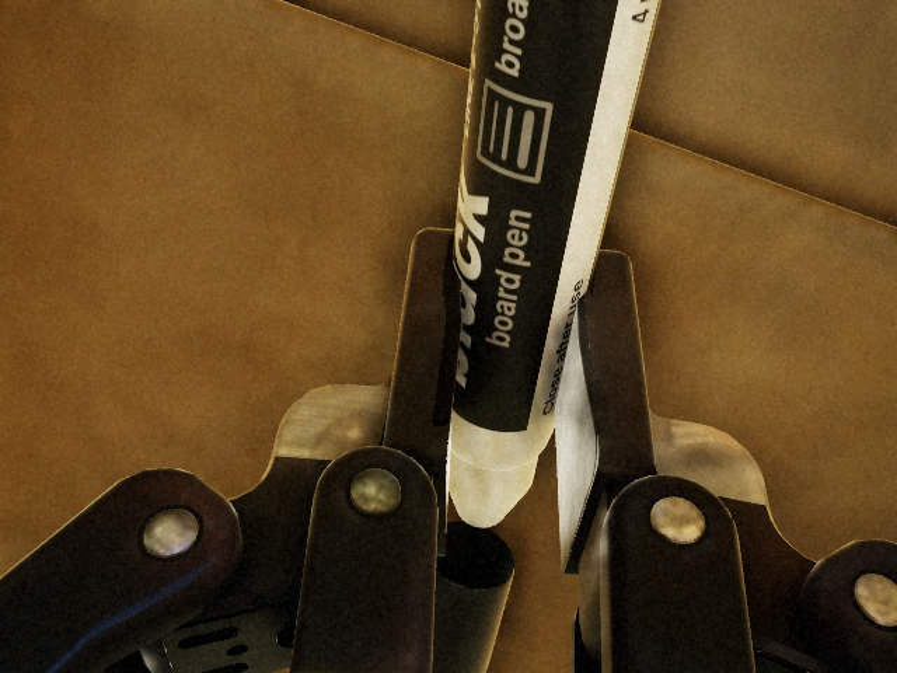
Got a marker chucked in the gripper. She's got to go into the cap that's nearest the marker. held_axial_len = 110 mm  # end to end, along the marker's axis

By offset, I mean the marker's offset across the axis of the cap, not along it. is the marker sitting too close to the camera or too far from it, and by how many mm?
too far from the camera, 4.5 mm
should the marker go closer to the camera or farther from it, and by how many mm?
closer to the camera, 4.5 mm
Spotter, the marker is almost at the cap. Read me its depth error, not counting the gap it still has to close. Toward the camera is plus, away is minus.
-4.5 mm
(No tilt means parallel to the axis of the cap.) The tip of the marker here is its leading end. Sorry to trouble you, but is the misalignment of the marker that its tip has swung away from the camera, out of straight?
Yes
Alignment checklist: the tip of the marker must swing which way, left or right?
left
